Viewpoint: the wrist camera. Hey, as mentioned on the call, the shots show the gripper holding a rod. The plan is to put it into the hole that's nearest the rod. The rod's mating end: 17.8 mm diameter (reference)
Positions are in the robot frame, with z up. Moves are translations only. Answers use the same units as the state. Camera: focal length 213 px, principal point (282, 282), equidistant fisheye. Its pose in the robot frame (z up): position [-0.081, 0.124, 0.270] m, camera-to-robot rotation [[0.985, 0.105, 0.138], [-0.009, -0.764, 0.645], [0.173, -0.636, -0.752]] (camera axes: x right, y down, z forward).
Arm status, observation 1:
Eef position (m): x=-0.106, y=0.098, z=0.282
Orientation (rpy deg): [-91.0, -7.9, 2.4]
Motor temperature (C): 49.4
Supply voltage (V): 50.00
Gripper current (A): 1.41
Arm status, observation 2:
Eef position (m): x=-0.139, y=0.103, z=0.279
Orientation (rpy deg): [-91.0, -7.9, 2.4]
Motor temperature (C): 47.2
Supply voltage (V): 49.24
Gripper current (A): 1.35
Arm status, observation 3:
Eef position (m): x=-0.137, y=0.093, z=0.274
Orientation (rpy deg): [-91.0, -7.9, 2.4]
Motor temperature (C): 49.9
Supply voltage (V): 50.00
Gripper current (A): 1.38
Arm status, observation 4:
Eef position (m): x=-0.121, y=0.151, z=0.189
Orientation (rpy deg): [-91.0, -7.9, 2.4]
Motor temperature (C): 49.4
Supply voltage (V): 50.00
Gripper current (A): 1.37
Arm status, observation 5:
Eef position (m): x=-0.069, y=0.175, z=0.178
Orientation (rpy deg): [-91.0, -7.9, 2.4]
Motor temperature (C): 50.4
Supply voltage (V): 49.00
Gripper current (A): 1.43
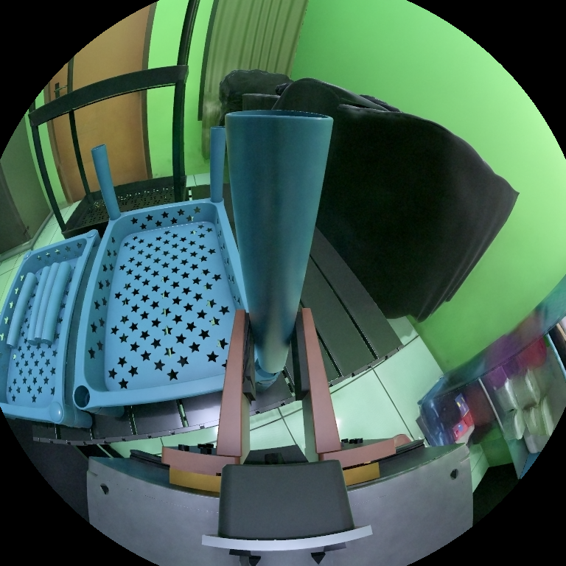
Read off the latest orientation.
[-91.0, -7.9, 2.4]

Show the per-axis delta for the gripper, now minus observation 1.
x=0.037, y=0.077, z=-0.104

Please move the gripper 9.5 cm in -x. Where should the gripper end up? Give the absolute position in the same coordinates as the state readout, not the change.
x=-0.164, y=0.175, z=0.178

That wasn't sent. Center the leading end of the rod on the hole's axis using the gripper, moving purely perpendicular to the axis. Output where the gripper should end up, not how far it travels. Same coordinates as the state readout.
x=-0.069, y=0.181, z=0.178
